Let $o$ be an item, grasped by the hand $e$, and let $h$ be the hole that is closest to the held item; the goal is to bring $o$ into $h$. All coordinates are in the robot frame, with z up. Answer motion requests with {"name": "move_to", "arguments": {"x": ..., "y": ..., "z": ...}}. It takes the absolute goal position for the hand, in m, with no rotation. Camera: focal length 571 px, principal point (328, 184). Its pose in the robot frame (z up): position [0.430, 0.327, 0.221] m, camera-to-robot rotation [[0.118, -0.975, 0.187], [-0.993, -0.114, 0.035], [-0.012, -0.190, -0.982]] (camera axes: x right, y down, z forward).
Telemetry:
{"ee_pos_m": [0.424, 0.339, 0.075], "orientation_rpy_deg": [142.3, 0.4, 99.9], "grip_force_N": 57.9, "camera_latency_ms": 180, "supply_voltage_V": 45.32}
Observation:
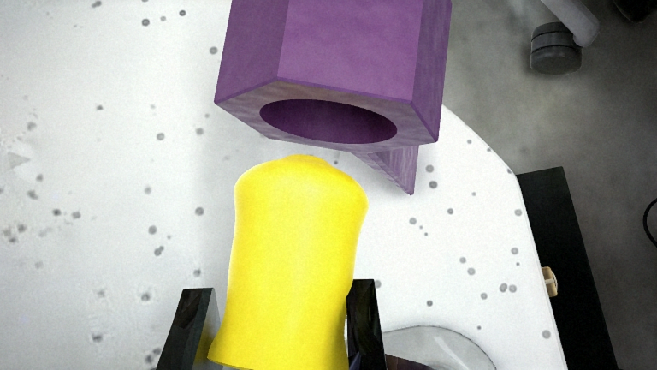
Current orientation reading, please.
[142.3, 0.4, 99.9]

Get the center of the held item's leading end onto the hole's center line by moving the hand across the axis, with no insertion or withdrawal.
{"name": "move_to", "arguments": {"x": 0.424, "y": 0.335, "z": 0.073}}

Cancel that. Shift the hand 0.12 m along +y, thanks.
{"name": "move_to", "arguments": {"x": 0.424, "y": 0.459, "z": 0.075}}
